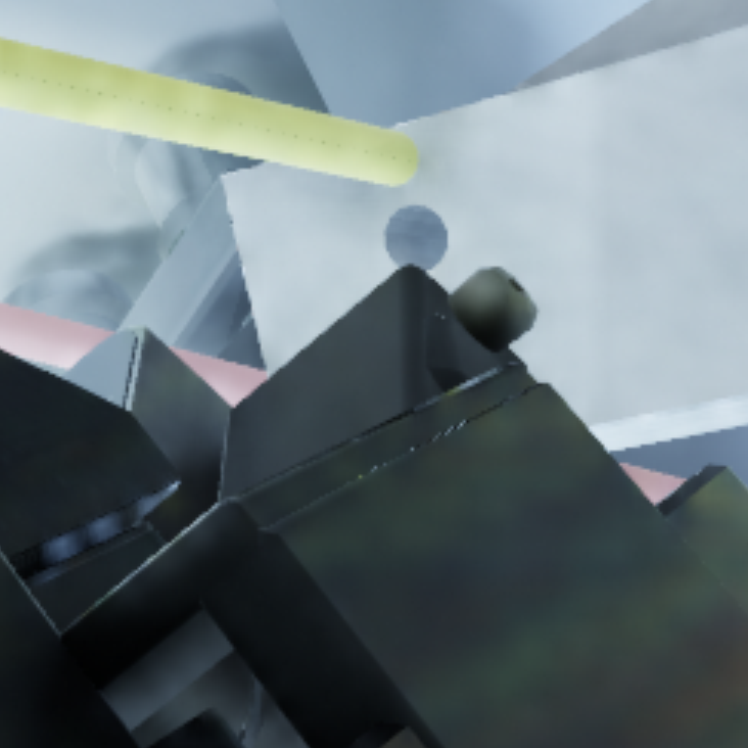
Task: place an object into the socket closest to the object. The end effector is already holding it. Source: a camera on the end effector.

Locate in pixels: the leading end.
(392, 158)

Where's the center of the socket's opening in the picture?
(416, 238)

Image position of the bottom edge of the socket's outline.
(412, 272)

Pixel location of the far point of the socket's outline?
(384, 233)

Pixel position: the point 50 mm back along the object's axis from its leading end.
(154, 106)

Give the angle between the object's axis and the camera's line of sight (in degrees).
26 degrees

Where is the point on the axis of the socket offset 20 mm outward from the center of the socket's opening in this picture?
(331, 227)

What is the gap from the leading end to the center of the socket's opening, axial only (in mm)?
4.4 mm

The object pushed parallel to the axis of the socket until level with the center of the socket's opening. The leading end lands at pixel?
(410, 161)

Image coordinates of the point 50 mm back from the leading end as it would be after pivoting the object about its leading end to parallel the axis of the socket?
(157, 115)

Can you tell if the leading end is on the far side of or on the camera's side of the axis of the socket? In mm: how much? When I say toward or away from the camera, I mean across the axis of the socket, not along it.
far side, 1.6 mm

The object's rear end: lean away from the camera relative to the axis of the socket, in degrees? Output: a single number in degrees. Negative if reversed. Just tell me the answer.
0

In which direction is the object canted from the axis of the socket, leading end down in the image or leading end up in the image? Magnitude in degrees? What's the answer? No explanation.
down, 1 degree

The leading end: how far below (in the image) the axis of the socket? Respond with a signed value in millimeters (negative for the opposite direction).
-8.1

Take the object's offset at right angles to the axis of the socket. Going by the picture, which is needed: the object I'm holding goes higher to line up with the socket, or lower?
lower
